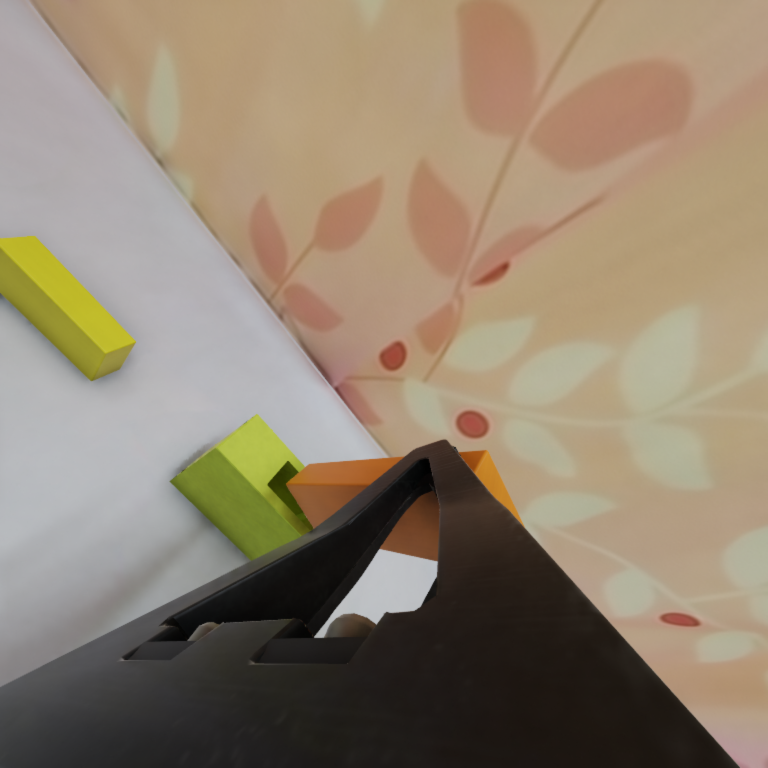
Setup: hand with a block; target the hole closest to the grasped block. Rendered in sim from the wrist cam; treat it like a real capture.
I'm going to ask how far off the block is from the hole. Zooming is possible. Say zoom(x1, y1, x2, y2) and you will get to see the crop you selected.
zoom(160, 280, 430, 550)
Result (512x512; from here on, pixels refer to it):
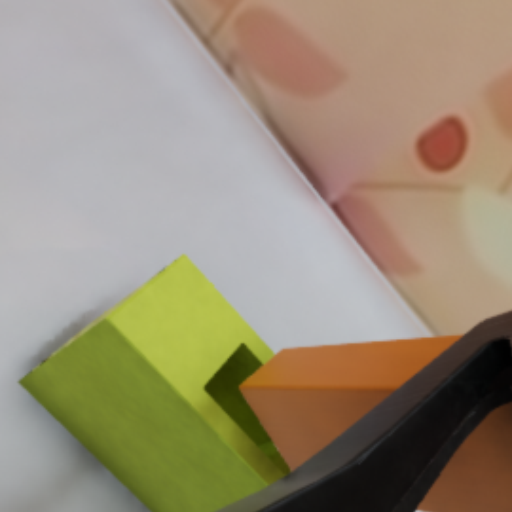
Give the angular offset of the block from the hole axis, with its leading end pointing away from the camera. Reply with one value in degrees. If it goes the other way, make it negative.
9
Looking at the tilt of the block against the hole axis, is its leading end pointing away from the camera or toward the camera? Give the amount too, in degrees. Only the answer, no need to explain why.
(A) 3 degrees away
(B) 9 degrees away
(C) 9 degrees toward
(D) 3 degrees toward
B
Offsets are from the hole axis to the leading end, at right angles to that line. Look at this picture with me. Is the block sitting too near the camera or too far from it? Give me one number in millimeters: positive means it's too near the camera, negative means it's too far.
+2.7 mm
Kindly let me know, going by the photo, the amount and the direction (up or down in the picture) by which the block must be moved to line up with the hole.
Up, 4.2 mm
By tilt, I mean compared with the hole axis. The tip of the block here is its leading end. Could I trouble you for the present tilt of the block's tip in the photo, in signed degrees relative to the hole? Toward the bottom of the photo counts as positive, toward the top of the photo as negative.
-12°
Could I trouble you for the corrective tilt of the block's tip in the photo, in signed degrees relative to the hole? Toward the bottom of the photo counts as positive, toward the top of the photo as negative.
+12°
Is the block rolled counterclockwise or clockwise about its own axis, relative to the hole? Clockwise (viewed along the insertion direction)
clockwise
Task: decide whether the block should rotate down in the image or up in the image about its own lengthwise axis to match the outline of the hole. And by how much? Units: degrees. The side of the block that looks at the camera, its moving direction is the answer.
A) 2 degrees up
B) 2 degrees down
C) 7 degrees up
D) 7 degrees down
D
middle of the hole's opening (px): (263, 407)
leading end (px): (291, 415)
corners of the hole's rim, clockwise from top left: (242, 341), (318, 424), (286, 476), (202, 387)
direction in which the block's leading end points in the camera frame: [-0.69, 0.22, 0.69]
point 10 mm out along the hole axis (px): (287, 397)
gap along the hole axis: 12.8 mm
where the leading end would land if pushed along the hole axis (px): (260, 427)
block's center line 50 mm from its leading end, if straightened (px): (450, 355)
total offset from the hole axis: 5.0 mm
